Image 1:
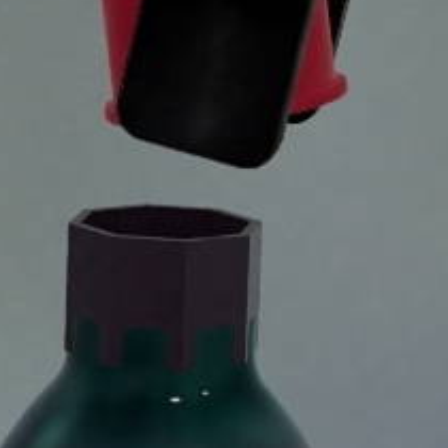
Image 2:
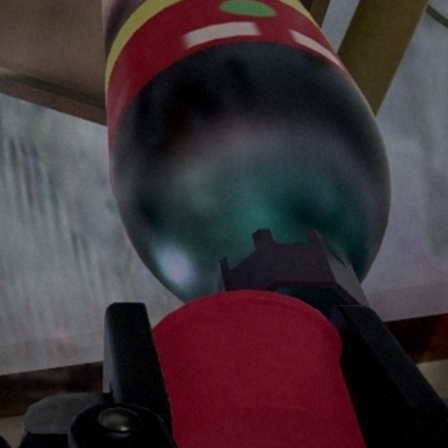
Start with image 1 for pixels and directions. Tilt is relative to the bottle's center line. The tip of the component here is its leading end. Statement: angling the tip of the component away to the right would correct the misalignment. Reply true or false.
false

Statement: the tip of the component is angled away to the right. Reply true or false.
true

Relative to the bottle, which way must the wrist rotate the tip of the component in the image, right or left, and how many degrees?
Left, 9 degrees

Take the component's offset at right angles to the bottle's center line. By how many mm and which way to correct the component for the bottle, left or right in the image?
7.4 mm left

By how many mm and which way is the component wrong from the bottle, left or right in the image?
7.4 mm right

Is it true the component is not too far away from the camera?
No

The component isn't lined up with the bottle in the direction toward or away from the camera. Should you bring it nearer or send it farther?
Nearer
